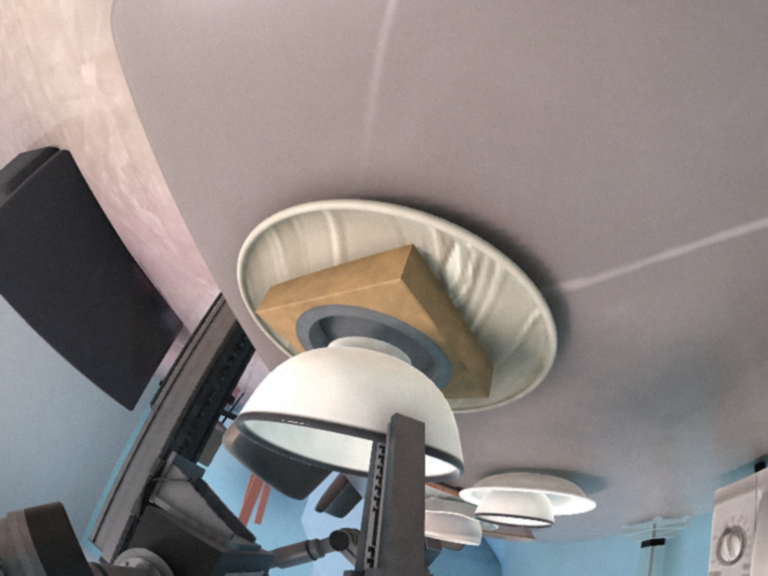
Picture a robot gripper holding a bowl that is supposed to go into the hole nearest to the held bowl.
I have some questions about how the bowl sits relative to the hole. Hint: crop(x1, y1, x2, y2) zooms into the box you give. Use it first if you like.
crop(220, 240, 500, 520)
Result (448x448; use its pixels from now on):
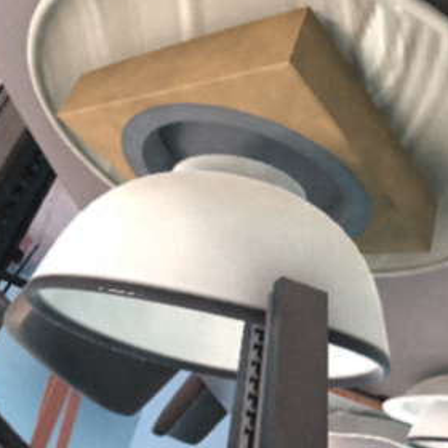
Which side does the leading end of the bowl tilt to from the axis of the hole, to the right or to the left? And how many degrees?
left, 7°
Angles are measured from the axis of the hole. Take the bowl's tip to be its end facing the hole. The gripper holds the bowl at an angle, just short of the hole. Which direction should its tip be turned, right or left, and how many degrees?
Right, 7 degrees
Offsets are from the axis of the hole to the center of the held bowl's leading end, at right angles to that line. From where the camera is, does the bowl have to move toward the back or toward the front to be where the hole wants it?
back
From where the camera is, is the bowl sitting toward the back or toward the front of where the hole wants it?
front
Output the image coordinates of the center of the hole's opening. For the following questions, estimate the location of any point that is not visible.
(241,188)
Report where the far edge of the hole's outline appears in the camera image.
(226,227)
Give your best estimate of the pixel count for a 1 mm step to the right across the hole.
2.7
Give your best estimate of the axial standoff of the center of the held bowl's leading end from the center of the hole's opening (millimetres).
5.9 mm
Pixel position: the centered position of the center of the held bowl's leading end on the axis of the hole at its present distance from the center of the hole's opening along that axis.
(236,201)
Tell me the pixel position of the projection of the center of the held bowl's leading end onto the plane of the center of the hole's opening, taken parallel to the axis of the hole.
(243,175)
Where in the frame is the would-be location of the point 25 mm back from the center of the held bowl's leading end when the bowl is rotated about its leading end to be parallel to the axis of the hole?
(215,250)
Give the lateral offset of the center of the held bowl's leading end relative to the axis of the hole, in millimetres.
10.7 mm
